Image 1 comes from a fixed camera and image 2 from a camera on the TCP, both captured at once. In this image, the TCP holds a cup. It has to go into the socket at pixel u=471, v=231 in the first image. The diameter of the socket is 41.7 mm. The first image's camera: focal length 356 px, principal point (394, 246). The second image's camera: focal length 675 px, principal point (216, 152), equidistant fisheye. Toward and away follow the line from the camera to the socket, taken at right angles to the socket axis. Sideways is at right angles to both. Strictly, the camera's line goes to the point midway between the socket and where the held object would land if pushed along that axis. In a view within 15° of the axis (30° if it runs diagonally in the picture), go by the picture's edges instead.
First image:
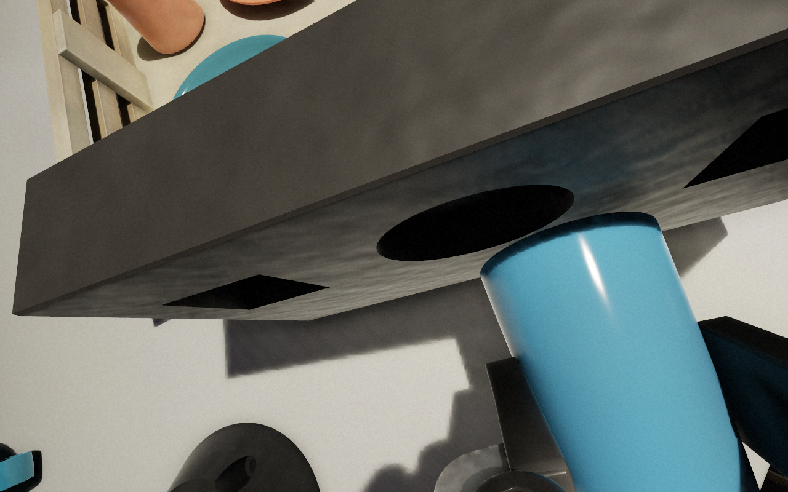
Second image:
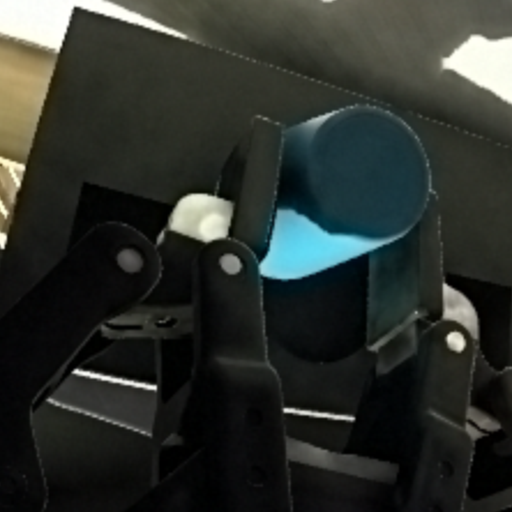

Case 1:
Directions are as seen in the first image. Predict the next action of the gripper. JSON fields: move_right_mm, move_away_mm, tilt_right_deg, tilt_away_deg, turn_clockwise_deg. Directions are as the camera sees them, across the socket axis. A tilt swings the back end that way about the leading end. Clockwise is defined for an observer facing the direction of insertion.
{"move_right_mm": -17.4, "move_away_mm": -20.6, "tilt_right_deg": -2, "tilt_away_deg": 7, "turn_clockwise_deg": 0}
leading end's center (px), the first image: (561, 253)
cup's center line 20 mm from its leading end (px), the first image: (593, 333)
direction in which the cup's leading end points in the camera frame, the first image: [-0.17, -0.90, 0.41]
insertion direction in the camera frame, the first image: [-0.19, -0.94, 0.28]
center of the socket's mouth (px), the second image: (321, 291)
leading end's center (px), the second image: (283, 207)
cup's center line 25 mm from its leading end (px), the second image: (319, 193)
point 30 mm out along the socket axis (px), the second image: (374, 274)
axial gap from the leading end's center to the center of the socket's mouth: 6 mm
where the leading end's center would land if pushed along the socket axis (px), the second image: (274, 212)
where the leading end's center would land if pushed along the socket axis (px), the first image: (553, 229)
